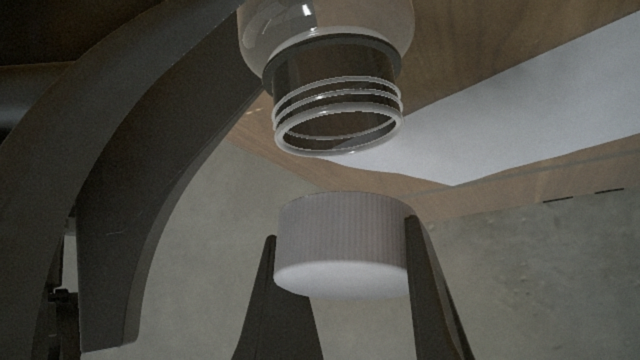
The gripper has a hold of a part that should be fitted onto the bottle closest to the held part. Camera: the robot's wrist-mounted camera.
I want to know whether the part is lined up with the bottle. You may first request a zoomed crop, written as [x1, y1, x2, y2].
[230, 20, 490, 280]
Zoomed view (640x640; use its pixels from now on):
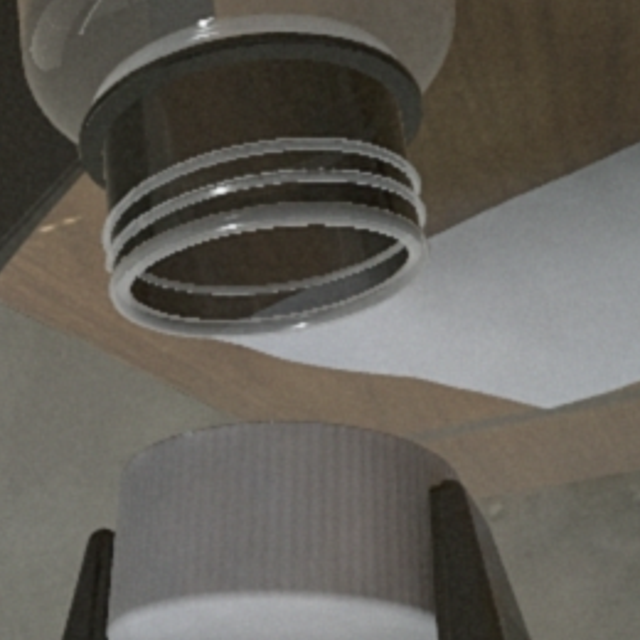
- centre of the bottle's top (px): [270, 288]
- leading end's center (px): [280, 486]
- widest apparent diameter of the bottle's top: 323 px
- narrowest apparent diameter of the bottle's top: 117 px
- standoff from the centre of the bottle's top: 0.0182 m
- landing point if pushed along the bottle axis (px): [261, 330]
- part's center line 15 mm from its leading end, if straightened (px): [297, 626]
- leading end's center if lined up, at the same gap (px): [292, 461]

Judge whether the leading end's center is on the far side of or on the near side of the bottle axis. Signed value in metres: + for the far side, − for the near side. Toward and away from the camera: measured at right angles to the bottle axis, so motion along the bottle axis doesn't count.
0.0128

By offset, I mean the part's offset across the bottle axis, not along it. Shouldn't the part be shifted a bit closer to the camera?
Yes

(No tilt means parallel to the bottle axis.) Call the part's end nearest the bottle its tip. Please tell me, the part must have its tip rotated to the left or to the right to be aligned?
To the left.

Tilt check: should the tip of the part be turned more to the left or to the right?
left

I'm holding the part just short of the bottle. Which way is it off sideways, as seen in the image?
Left.

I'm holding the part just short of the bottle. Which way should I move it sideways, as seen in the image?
Right.

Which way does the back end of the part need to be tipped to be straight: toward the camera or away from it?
The back end needs to be tipped away from the camera.
